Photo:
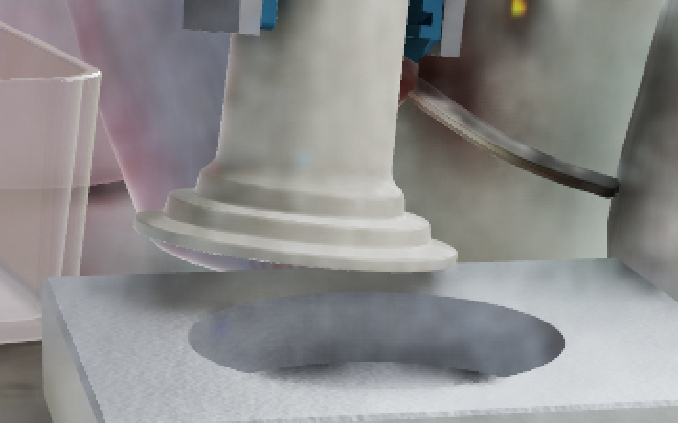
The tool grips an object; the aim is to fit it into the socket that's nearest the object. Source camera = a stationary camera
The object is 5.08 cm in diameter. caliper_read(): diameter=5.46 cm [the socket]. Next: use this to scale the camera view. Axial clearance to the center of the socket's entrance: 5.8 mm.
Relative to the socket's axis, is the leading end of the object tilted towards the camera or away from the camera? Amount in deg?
Towards, 6 degrees

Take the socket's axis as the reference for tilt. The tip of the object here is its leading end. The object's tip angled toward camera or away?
toward

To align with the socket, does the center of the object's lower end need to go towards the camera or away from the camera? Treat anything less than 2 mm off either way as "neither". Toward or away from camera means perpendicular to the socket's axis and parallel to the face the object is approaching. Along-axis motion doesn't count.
Towards

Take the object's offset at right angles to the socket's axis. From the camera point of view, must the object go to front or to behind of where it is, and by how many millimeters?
To front, 33.8 mm

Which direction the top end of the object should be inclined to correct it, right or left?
It should be inclined to the left.

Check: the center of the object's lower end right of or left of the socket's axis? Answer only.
Left

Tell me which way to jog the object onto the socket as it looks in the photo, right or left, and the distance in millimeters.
Right, 12.4 millimeters

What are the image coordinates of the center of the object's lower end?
x=295, y=245

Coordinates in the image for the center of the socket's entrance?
x=377, y=336

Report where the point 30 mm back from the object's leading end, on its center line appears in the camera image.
x=316, y=54

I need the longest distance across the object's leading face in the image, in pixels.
325 px

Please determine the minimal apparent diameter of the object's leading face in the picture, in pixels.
39 px

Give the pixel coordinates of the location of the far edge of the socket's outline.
x=374, y=291

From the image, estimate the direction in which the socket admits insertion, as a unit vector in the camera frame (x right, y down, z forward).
[-0.03, 0.96, 0.27]

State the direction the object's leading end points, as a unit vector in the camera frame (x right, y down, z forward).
[-0.12, 0.98, 0.16]

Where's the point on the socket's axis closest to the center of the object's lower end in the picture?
x=377, y=297
